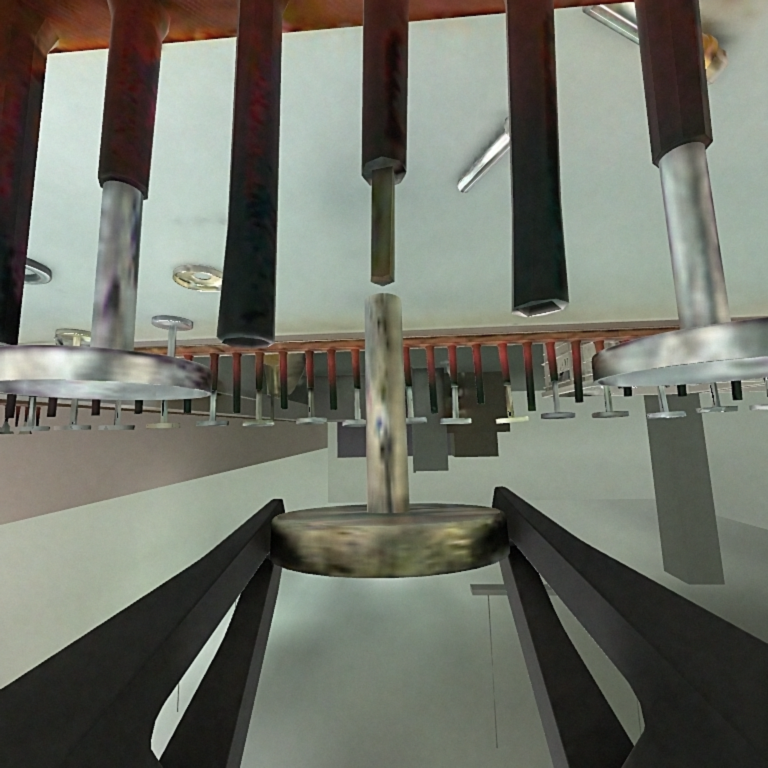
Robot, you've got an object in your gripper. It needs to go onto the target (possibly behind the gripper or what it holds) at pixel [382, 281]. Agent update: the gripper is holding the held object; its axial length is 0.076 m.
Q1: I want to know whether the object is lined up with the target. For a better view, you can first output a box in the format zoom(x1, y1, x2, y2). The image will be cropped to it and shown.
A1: zoom(290, 230, 460, 400)
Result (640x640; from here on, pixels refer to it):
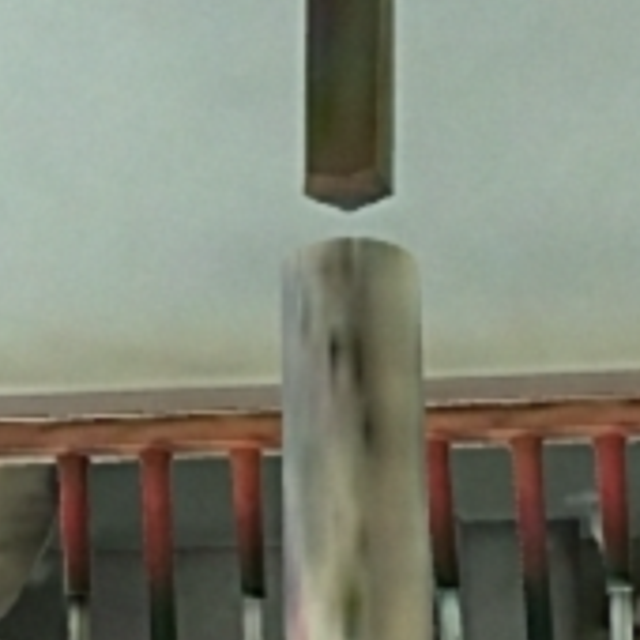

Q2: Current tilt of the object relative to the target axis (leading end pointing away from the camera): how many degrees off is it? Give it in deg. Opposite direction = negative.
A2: 7

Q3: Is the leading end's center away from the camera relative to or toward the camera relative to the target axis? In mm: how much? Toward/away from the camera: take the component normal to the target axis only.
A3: Toward, 1 mm

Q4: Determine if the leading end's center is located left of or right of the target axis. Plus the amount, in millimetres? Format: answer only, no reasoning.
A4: 0 mm
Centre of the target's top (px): (349, 195)
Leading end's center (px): (349, 272)
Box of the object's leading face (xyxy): [280, 237, 418, 303]
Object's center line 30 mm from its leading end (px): (358, 598)
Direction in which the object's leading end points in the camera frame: [-0.03, -0.97, 0.25]
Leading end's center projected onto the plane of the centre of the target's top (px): (347, 192)
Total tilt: 7 degrees
